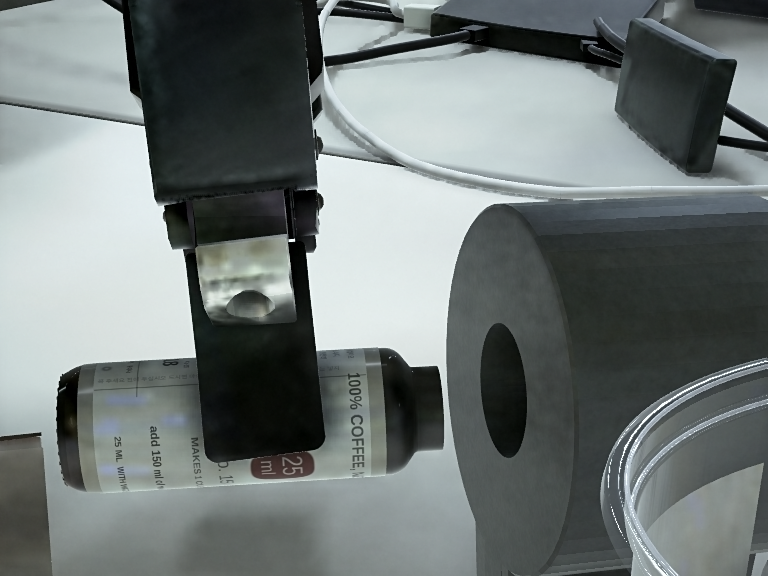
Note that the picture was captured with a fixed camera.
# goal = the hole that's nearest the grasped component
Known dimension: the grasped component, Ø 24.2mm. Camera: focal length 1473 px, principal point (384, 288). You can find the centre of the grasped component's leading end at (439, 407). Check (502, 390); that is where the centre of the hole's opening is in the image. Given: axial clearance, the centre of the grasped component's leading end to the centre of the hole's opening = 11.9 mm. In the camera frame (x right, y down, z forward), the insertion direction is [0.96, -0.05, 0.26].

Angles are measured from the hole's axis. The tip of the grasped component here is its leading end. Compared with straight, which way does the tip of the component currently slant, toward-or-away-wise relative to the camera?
Toward the camera

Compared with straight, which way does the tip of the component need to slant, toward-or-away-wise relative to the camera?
Away from the camera

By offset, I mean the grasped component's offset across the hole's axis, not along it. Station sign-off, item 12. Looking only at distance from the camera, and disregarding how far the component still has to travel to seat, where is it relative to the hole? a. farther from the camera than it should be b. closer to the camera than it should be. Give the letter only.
a

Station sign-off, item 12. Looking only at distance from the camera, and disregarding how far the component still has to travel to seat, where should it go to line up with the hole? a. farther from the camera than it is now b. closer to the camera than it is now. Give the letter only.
b

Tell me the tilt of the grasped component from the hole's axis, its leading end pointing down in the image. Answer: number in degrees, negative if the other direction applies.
+1.1

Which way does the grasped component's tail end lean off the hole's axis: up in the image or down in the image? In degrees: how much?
Up, 1.1°
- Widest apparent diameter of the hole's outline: 135 px
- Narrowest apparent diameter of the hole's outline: 45 px
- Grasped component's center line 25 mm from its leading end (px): (307, 415)
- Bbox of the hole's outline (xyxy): [480, 322, 526, 457]
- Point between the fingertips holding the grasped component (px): (269, 452)
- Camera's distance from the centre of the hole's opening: 28.1 cm
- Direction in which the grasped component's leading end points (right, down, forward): [1.00, -0.05, 0.06]
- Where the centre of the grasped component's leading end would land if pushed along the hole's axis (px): (498, 403)
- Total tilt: 11.5°
